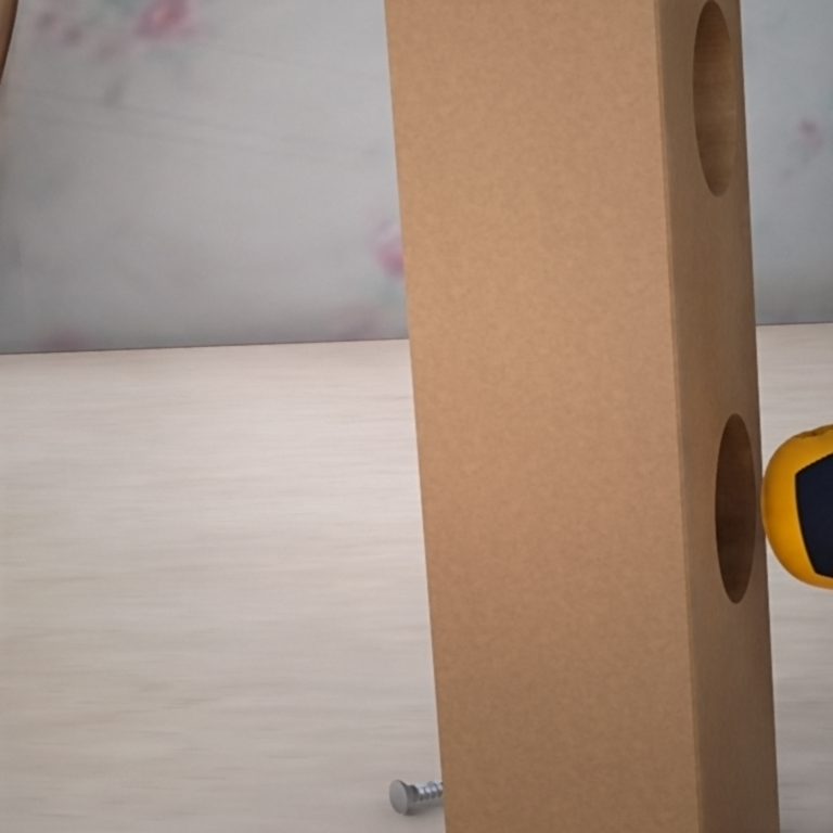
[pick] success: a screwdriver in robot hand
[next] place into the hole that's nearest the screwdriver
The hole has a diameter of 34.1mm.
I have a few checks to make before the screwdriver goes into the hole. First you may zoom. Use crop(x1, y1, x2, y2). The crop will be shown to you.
crop(503, 340, 833, 670)
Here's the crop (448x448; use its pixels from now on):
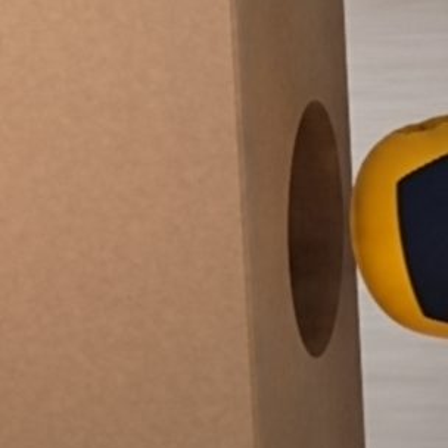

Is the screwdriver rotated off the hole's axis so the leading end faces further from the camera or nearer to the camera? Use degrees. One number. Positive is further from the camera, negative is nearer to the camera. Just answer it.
9

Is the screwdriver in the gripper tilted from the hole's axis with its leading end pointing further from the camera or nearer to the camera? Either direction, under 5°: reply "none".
further

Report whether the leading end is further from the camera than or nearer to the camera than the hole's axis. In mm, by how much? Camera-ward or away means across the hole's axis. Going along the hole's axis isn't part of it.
nearer, 2.3 mm

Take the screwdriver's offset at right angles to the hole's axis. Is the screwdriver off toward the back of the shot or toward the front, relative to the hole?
Toward the front

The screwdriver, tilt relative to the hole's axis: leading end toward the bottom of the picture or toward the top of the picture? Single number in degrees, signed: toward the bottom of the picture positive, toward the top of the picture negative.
7

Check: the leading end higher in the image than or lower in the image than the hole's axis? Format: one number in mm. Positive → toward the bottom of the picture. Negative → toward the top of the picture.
1.2

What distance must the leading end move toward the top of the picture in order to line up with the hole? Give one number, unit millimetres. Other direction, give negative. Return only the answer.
1.2
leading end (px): (363, 238)
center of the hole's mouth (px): (316, 228)
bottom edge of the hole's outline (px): (316, 358)
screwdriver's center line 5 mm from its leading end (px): (399, 233)
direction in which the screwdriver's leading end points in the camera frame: [-0.87, 0.14, 0.48]
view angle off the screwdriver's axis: 70°
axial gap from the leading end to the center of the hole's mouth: 6.7 mm
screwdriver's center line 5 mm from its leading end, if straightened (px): (401, 238)
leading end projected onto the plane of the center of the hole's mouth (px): (312, 238)
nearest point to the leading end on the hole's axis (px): (367, 229)
